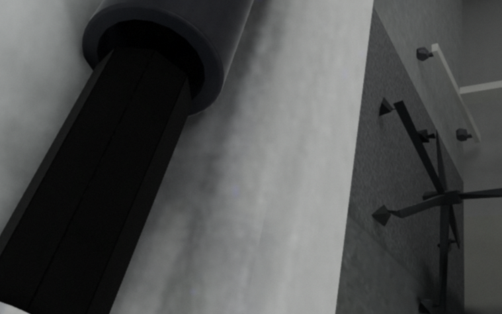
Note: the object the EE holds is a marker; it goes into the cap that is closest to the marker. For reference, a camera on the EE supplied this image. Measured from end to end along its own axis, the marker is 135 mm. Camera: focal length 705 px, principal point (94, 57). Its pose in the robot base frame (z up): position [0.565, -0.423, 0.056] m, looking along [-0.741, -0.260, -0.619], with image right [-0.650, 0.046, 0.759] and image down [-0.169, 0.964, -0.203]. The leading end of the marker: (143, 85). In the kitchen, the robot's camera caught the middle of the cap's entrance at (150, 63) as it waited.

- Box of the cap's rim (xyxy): [98, 17, 205, 105]
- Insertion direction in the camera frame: [0.38, -0.63, 0.67]
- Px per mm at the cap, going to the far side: 5.2
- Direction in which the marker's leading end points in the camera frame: [0.37, -0.63, 0.68]
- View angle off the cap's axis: 46°
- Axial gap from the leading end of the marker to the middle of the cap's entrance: 2.7 mm
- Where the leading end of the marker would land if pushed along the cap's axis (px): (150, 72)
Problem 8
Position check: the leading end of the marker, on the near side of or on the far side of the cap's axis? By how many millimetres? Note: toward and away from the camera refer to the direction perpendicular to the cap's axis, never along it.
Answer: Far side, 1.6 mm
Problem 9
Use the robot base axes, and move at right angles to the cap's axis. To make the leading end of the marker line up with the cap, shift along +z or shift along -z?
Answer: +z
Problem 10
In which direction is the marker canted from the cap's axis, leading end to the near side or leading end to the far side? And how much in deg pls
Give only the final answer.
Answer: 0°
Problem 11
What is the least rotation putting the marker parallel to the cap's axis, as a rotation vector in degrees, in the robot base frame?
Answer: [-1, 1, 0]
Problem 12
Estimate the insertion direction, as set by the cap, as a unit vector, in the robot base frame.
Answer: [-0.64, -0.77, 0.00]
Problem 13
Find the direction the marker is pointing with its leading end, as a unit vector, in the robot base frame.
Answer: [-0.64, -0.77, -0.02]
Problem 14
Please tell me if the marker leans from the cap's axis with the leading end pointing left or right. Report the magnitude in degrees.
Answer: Left, 1°
